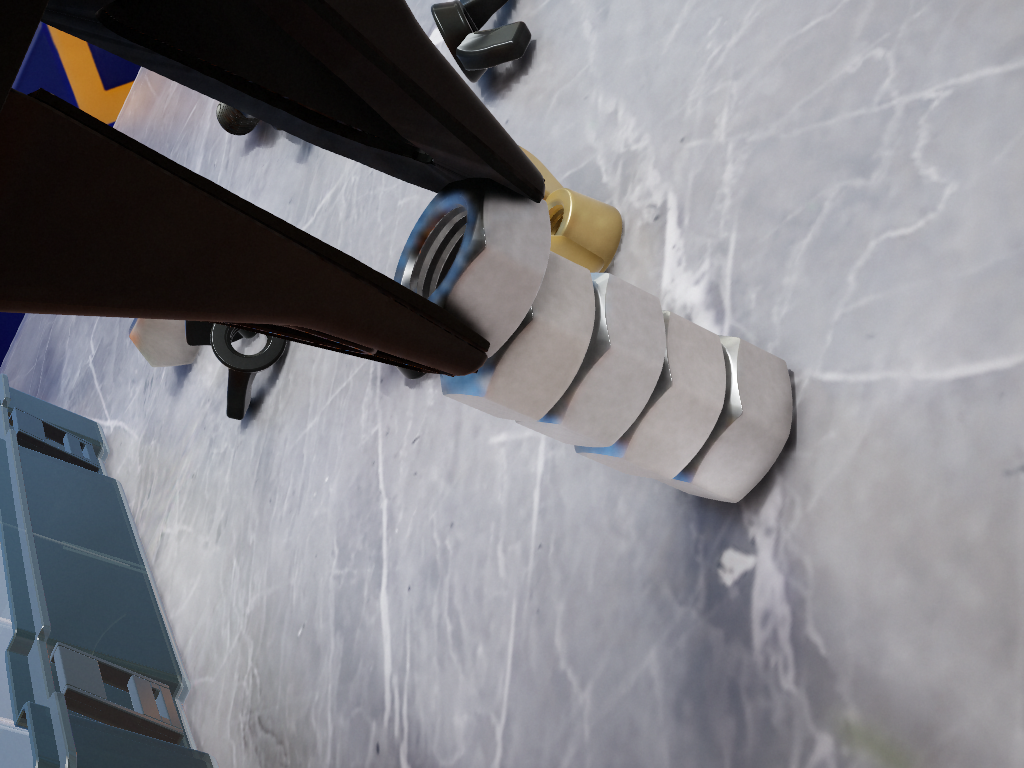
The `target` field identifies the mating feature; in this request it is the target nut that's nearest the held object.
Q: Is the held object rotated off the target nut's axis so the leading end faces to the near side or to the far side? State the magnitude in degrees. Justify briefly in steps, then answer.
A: If it were straight, the held object would be seen about 65° from end-on
It's seen about 66° from end-on
Its tail end leans 66 - 65 = 1° to the far side, so its leading end points to the near side
So: Near side, 1°
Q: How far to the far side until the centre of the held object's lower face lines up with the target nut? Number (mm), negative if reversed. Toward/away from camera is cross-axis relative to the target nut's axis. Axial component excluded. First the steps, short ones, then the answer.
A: Leading end at (504, 284), target nut at (480, 316)
Gap along the axis ≈ 1.3 mm
Pushed straight on, it lands at (511, 288)
Its miss has a component of 16.6 px to the near side
Scale that way ≈ 2.97 px/mm
Offset = 16.6 / 2.97 = 5.6 mm
So: 5.6
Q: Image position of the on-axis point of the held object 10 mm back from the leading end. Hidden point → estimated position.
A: (444, 255)
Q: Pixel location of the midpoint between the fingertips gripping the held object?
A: (488, 277)
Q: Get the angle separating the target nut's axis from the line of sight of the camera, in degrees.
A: 65°
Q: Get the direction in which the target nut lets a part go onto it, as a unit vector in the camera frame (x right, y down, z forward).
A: [0.82, 0.36, 0.45]
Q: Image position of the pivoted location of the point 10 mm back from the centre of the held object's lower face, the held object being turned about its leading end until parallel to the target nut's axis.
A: (444, 256)
